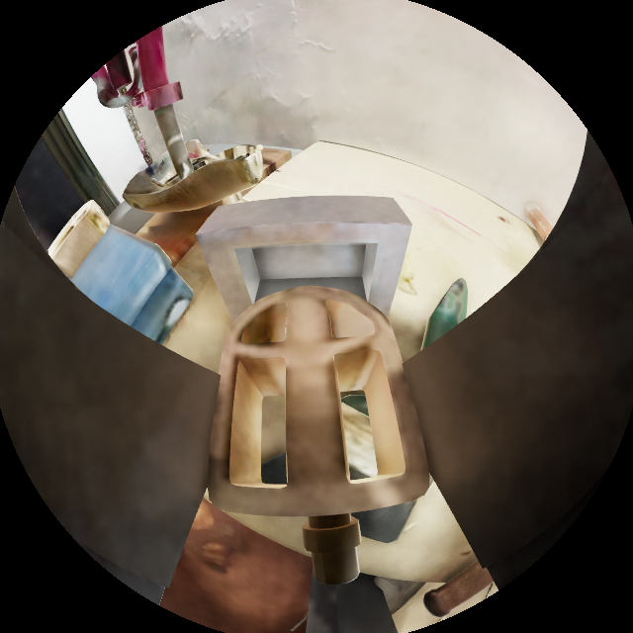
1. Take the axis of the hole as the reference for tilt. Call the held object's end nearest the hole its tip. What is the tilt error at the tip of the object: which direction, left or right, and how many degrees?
Left, 4°
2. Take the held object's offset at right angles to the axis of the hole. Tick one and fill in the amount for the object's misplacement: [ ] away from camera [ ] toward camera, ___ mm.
Away from camera, 10.4 mm
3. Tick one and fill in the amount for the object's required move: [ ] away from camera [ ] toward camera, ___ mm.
Toward camera, 10.4 mm
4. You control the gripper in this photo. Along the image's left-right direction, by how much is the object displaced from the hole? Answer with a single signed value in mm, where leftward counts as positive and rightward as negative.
-1.0 mm
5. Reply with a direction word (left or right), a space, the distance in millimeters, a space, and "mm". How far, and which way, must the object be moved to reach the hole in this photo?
left 1.0 mm
